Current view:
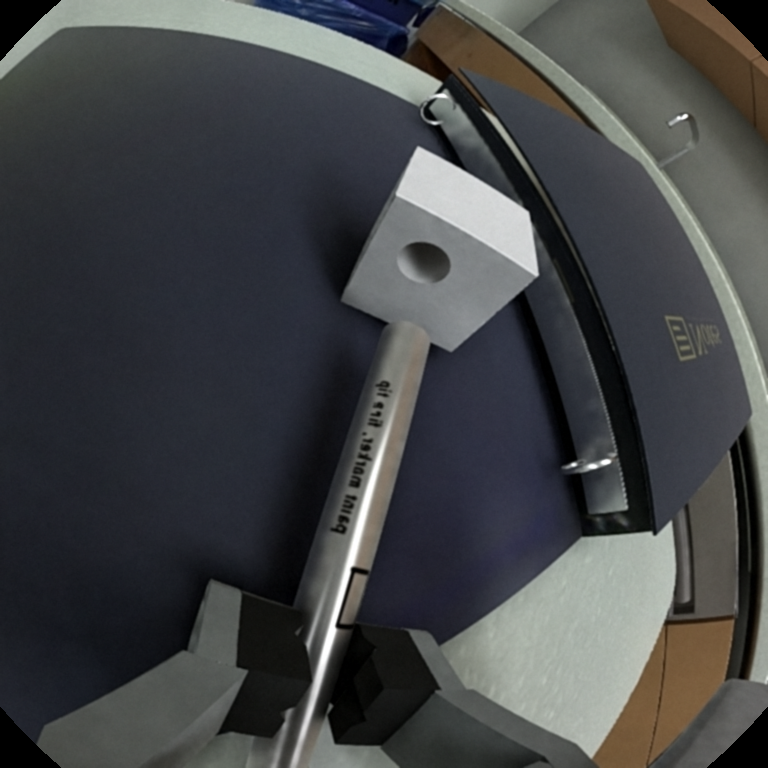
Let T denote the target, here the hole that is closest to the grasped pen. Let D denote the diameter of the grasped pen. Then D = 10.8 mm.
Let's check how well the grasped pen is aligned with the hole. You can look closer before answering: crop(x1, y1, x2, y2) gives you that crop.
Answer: crop(280, 210, 560, 490)
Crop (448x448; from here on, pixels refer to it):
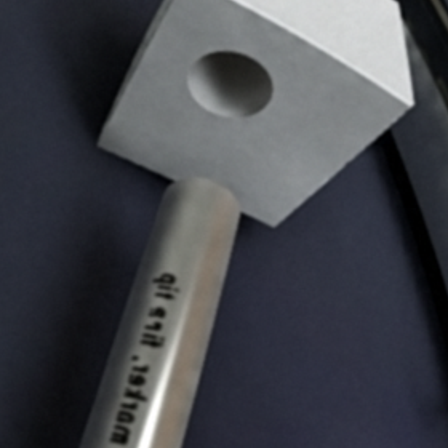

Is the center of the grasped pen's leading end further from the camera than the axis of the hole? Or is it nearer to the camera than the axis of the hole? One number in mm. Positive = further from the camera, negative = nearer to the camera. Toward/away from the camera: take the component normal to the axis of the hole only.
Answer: +7

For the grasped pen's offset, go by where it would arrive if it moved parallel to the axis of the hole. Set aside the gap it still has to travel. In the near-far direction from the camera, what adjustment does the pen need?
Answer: Move it nearer the camera.

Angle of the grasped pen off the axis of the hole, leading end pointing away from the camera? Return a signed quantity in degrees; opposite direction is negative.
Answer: 0
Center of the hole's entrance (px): (230, 85)
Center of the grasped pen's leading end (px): (203, 199)
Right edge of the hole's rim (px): (272, 96)
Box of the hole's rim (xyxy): [187, 51, 273, 117]
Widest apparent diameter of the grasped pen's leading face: 78 px
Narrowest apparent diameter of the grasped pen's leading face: 48 px
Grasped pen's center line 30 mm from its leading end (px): (143, 403)
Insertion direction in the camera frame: [0.22, -0.84, 0.49]
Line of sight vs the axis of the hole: 40°
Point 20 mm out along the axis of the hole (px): (206, 186)
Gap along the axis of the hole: 16 mm
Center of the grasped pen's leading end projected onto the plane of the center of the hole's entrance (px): (222, 121)
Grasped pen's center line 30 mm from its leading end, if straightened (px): (152, 405)
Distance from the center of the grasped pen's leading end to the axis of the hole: 7 mm
